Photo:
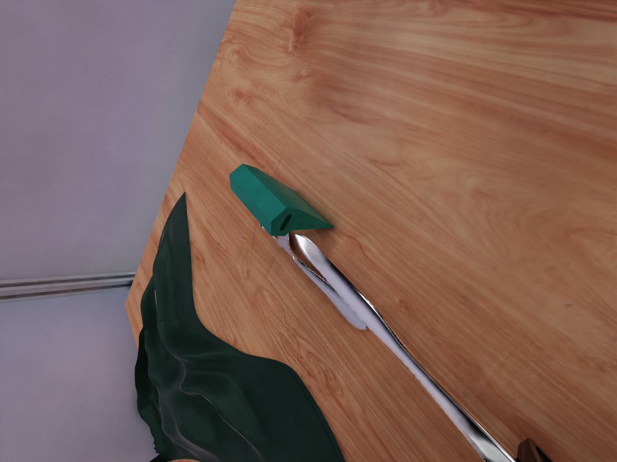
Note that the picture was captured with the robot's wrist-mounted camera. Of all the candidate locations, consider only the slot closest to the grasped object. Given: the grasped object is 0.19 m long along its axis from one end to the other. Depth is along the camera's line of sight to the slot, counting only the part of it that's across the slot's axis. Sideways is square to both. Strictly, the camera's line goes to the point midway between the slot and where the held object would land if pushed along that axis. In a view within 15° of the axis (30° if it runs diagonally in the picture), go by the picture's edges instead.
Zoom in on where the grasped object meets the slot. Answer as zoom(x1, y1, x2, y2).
zoom(240, 180, 340, 280)
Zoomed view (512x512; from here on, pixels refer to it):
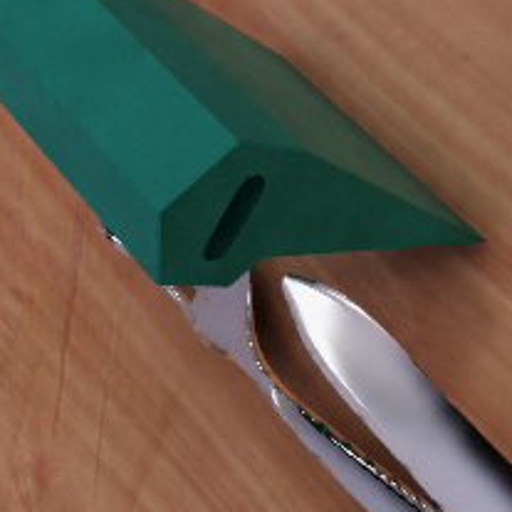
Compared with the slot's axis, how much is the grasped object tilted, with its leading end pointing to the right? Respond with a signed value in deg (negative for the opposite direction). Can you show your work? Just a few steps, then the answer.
Leading end at (285,279)
30 mm back along its center line: (423,431)
If it were straight, that would be at (426,427)
The difference has a component of 4.5 px to the left
At about 8.07 px/mm, that's 4.5 / 8.07 = 0.6 mm
Its rear end leans asin(0.6 / 30) = 1° that way, so its leading end points to the right
Answer: 1
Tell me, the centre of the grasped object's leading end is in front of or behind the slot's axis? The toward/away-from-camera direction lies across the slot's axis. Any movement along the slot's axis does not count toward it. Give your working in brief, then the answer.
Leading end at (285,279), slot at (233,218)
Gap along the axis ≈ 9.9 mm
Pushed straight in, it lands at (245,236)
Its miss has a component of 20.2 px away from the viewer
Scale that way ≈ 4.2 px/mm
Offset = 20.2 / 4.2 = 4.8 mm
Answer: behind
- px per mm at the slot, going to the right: 7.3
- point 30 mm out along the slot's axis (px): (368,360)
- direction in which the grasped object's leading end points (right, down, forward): [-0.59, -0.62, 0.51]
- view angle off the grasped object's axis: 58°
